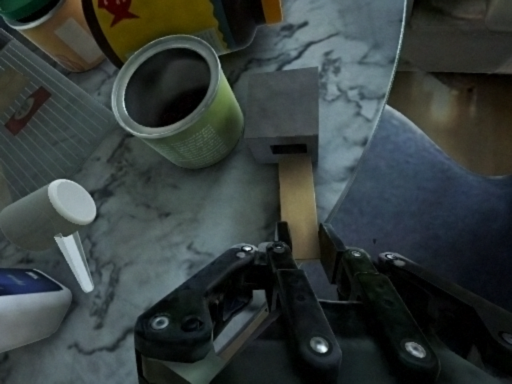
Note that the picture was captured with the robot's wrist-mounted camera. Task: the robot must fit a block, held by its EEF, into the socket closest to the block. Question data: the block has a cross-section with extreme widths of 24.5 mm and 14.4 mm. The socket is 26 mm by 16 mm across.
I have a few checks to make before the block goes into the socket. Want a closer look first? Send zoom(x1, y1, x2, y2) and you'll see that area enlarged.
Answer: zoom(210, 80, 410, 280)
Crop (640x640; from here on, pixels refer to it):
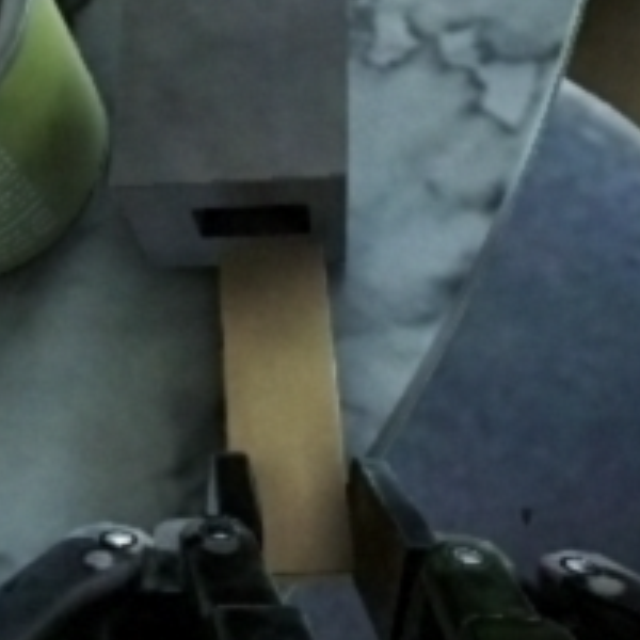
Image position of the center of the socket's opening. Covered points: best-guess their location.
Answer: (251, 222)
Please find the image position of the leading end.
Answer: (270, 262)
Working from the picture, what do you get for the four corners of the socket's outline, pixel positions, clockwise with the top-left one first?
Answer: (189, 209), (308, 203), (311, 234), (201, 238)
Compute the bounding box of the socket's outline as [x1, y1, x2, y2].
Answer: [189, 203, 311, 238]
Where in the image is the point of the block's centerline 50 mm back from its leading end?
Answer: (285, 460)
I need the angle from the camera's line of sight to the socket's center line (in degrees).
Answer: 64.7°
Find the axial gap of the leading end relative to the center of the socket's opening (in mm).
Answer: 3.9 mm
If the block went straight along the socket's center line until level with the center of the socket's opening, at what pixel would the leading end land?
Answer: (271, 247)
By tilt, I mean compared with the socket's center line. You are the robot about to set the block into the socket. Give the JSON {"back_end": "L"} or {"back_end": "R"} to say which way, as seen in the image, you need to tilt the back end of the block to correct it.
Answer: {"back_end": "L"}
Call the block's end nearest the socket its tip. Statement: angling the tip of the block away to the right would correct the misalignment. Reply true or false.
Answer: true
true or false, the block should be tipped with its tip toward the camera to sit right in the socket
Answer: true
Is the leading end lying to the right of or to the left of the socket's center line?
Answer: Right
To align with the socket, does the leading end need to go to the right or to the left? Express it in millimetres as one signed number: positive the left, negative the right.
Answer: 4.7
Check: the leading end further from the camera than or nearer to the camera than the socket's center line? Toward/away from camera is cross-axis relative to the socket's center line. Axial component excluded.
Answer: Further
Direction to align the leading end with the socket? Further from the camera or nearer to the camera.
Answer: Nearer
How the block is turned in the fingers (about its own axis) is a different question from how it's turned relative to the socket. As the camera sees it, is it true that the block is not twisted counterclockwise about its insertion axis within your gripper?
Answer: No
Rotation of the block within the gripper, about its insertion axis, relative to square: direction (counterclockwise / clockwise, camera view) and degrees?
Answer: counterclockwise, 11.4°
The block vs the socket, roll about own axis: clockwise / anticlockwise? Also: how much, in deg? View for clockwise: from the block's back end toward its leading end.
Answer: Clockwise, 2.9°
